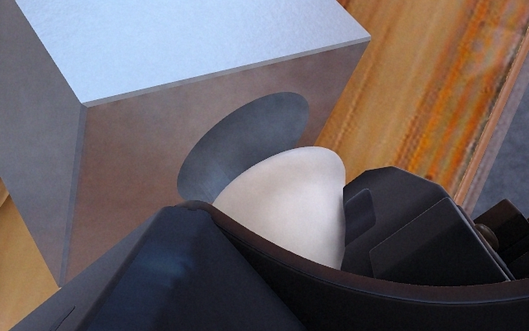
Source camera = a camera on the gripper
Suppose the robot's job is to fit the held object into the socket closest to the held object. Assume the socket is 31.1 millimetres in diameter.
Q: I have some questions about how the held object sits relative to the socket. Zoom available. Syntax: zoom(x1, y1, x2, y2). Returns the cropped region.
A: zoom(120, 10, 360, 250)
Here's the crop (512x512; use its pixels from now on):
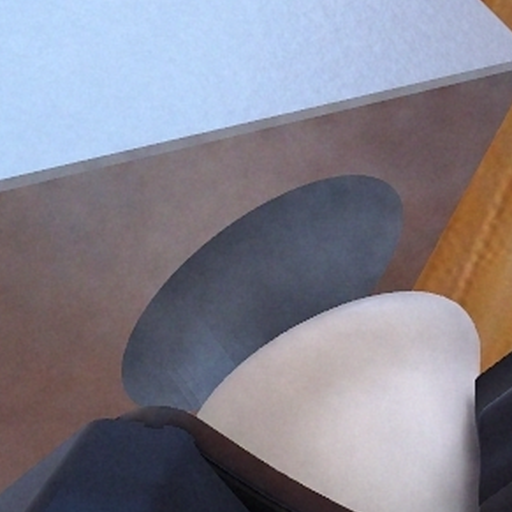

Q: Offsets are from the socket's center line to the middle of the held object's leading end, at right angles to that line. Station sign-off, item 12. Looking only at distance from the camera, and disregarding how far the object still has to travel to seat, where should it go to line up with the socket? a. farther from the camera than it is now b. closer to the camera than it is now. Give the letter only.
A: b

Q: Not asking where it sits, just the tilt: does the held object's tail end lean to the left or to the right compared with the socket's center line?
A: left

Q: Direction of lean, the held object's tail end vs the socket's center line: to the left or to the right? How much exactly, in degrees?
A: 7 degrees left

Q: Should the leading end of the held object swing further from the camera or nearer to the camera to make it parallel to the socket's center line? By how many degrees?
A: 5 degrees nearer

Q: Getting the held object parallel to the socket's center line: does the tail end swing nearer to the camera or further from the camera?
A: further

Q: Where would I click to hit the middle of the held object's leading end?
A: x=327, y=391

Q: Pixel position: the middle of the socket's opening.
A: x=267, y=300

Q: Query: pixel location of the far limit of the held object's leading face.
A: x=365, y=443

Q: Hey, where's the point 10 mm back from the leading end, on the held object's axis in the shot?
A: x=375, y=477

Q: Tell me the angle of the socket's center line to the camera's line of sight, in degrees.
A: 64

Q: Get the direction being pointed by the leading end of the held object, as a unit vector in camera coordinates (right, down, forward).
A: [-0.44, -0.76, 0.48]

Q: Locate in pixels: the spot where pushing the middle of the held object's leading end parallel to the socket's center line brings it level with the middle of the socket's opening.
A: x=279, y=330

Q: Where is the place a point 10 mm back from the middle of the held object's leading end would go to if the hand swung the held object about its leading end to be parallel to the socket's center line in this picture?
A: x=388, y=472
